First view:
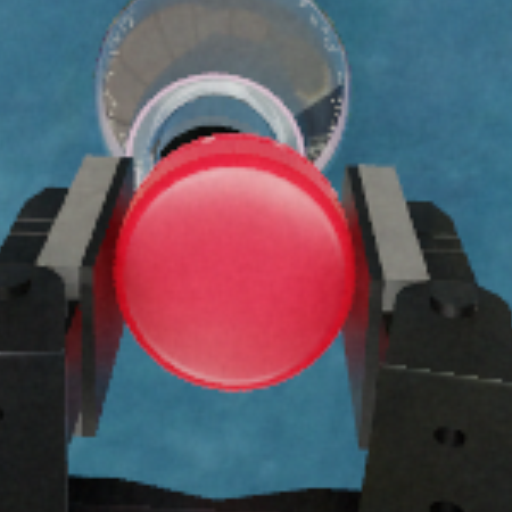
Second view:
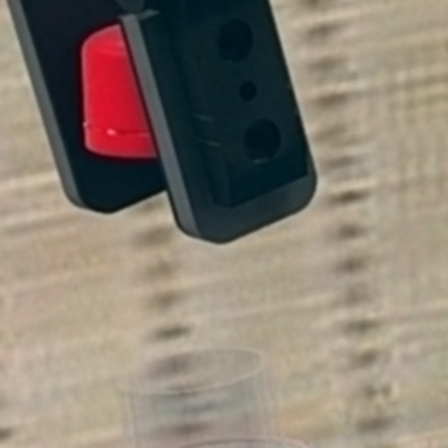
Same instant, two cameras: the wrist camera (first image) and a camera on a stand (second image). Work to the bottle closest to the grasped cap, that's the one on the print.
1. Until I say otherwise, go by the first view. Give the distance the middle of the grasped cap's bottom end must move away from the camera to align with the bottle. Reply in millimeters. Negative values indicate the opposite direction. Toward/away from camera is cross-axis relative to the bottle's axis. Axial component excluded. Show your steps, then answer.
The first view: leading end at (235, 244), bottle at (213, 187)
The second view: leading end at (185, 139), bottle at (193, 369)
Let g be the gap along the axis, d the offset away from the first view's camera, and s the offset to the right in the first view
s ≈ 3.9 mm
In the first view it looks 7.4 mm out along the axis: 0.28 g + 0.96 d - 0.04 s = 7.4
In the second view it looks 35.4 mm out along the axis: 0.96 g - 0.11 d - 0.24 s = 35.4
Solving: g = 37.5 mm, d = -3.1 mm
So: 3.1

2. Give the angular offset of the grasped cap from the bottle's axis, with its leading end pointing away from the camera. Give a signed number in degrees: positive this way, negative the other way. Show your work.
Leading end at (235, 244)
10 mm back along its center line: (234, 262)
If it were straight, that would be at (234, 270)
The difference has a component of 7.6 px towards the camera
At about 7.5 px/mm, that's 7.6 / 7.5 = 1.0 mm
Its back end leans asin(1.0 / 10) = 6° that way, so its leading end points away from the camera
So: 6

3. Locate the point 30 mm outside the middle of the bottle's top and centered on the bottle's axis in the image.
(206, 245)

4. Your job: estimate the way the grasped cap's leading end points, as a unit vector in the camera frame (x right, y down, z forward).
[0.03, -0.06, 1.00]

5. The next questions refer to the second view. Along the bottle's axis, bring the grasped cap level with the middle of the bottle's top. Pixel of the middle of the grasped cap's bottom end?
(221, 369)

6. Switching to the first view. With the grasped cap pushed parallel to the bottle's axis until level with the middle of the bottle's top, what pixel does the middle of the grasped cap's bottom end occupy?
(237, 172)
